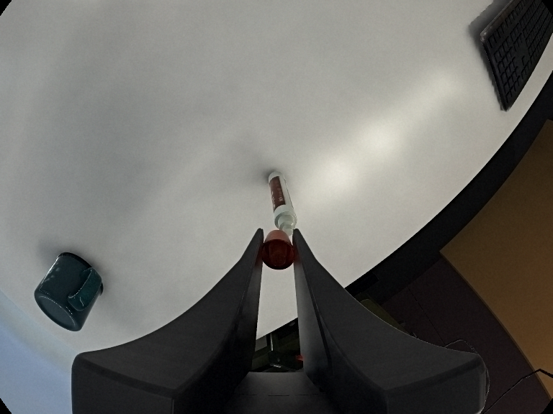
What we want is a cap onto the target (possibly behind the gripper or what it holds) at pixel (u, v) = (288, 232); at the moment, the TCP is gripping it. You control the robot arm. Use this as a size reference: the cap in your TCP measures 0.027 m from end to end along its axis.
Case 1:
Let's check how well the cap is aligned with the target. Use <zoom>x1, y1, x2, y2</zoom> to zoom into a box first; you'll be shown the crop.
<zoom>220, 200, 320, 300</zoom>
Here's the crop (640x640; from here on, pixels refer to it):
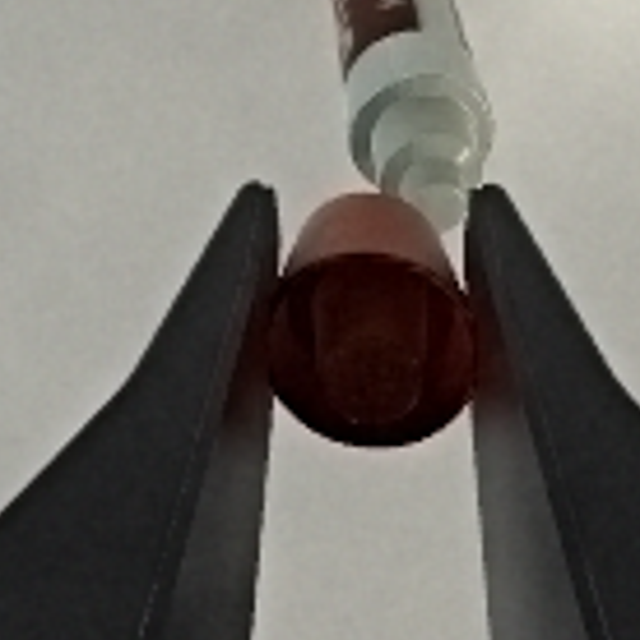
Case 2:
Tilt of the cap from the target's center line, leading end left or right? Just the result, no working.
right
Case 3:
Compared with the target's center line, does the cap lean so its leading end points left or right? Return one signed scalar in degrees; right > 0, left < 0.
6.9
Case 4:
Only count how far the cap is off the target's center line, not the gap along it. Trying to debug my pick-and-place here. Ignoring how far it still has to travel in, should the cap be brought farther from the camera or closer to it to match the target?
Farther
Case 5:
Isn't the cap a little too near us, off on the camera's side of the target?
Yes
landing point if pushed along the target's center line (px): (354, 179)
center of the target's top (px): (438, 210)
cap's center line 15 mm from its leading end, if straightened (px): (390, 357)
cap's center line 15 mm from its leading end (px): (361, 326)
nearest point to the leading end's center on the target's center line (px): (461, 292)
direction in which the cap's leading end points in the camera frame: [0.06, -0.25, 0.97]
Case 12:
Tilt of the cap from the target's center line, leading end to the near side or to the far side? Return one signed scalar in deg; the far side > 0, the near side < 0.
14.8
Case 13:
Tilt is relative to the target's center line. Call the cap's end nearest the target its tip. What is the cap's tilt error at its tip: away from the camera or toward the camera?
The tip is off by 14.8° away from the camera.
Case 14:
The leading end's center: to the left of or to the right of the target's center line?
left
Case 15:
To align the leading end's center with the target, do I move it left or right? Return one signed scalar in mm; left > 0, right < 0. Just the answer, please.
-7.9
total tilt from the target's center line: 16.3°
